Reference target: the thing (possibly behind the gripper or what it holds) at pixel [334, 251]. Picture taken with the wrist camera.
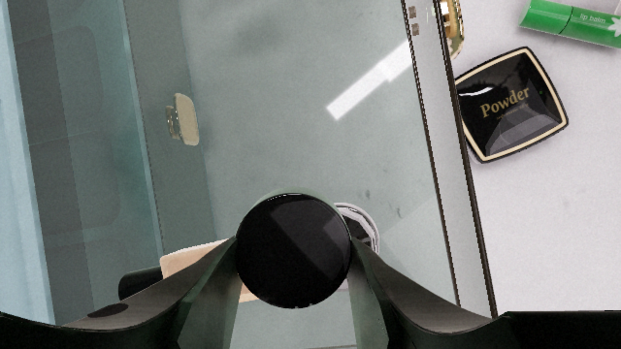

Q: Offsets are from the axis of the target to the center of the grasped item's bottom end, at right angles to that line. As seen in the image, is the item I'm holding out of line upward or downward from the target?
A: upward

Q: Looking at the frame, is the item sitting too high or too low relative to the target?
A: Too high

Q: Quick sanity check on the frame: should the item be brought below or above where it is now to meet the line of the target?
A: Below

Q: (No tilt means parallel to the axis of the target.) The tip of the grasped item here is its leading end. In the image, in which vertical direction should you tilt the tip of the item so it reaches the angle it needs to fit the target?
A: Down

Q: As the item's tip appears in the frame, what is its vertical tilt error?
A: Tip tilted up

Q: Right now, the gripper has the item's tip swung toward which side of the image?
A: Left

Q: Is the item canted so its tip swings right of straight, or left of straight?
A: Left

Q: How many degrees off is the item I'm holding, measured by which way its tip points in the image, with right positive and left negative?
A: -11°

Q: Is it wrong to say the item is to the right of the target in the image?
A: Yes
